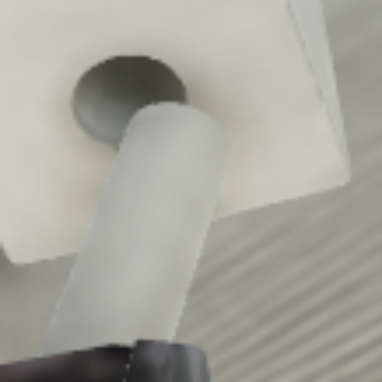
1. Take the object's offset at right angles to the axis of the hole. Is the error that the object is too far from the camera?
Yes
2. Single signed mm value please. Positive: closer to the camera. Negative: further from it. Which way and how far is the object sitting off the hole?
-2
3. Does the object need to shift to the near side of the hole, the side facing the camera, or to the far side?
near
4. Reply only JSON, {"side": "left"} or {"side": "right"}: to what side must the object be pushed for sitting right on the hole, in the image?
{"side": "left"}
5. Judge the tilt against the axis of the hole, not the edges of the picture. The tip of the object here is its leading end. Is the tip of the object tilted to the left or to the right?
The tip is tilted to the right.
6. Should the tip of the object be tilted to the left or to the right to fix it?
The tip should be tilted to the left.
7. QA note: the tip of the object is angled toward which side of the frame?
Right
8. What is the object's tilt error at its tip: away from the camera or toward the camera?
The tip is off by 6° toward the camera.
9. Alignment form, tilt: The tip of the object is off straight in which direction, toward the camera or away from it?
The tip is off straight by 6° toward the camera.
